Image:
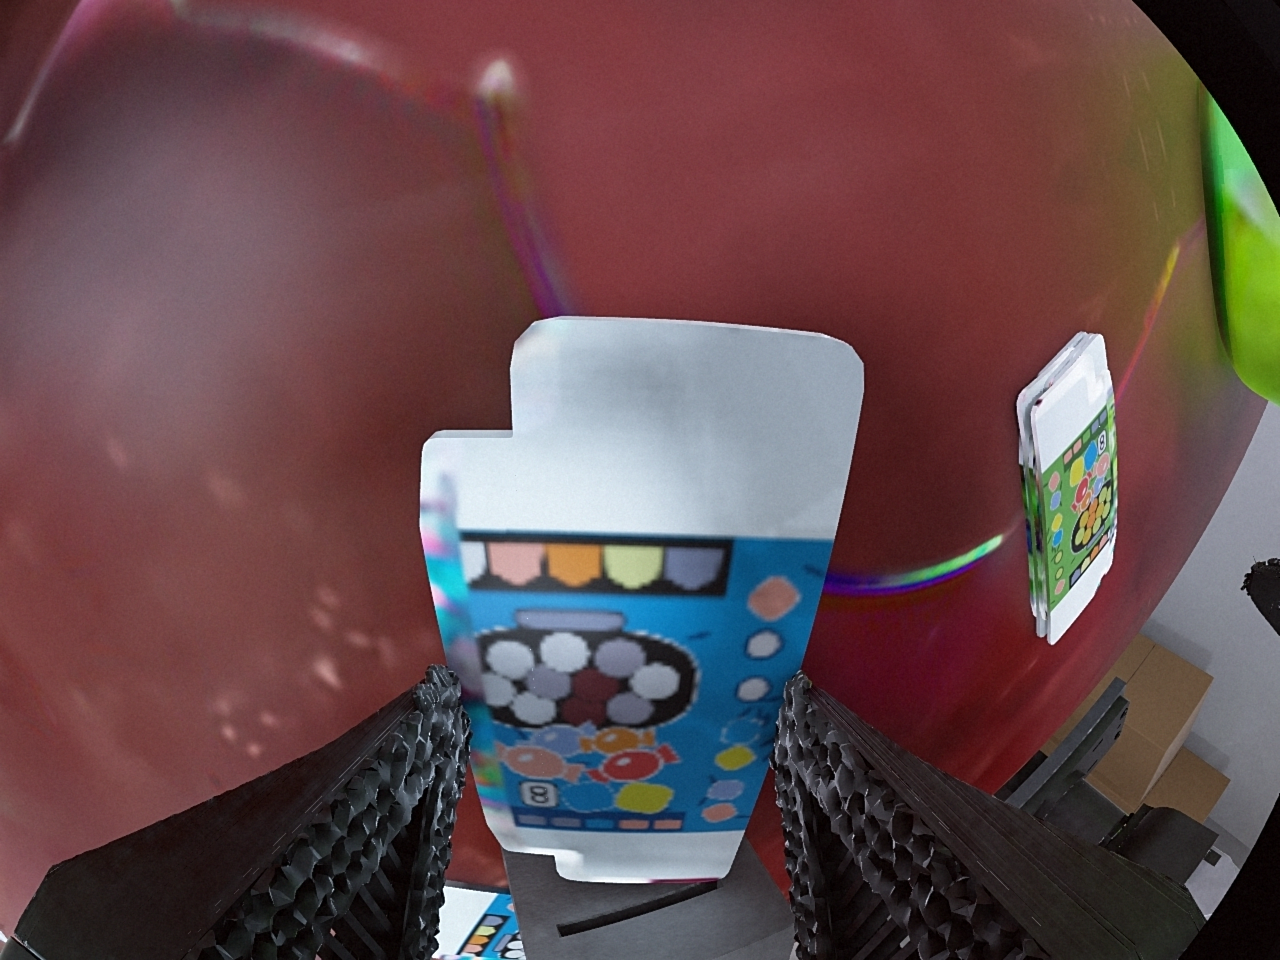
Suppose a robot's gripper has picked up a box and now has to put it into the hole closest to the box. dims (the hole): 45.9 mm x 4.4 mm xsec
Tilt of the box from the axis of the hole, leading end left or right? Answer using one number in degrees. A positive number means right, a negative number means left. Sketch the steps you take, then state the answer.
Leading end at (642, 878)
50 mm back along its center line: (655, 775)
If it were straight, that would be at (623, 762)
The difference has a component of 29.1 px right
At about 4.91 px/mm, that's 29.1 / 4.91 = 5.9 mm
Its tail end leans asin(5.9 / 50) = 7° that way, so its leading end points left
Answer: -7

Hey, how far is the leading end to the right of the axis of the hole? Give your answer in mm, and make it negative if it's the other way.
2.0

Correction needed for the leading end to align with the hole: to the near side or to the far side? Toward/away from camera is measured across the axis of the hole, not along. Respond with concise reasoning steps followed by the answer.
Leading end at (642, 878), hole at (640, 908)
Gap along the axis ≈ 5.9 mm
Pushed straight in, it lands at (644, 888)
Its miss has a component of 19.2 px to the far side
Scale that way ≈ 3.02 px/mm
Offset = 19.2 / 3.02 = 6.4 mm
Answer: Near side

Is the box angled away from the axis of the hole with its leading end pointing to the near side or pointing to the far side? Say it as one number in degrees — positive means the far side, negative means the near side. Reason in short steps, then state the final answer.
Leading end at (642, 878)
50 mm back along its center line: (655, 775)
If it were straight, that would be at (623, 762)
The difference has a component of 17.1 px to the near side
At about 3.56 px/mm, that's 17.1 / 3.56 = 4.8 mm
Its tail end leans asin(4.8 / 50) = 6° that way, so its leading end points to the far side
Answer: 6

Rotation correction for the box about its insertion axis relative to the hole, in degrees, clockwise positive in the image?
-18
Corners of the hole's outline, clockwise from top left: (555, 924), (717, 874), (724, 886), (559, 937)
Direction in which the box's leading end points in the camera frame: [-0.05, 0.91, 0.41]
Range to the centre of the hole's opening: 16.4 cm
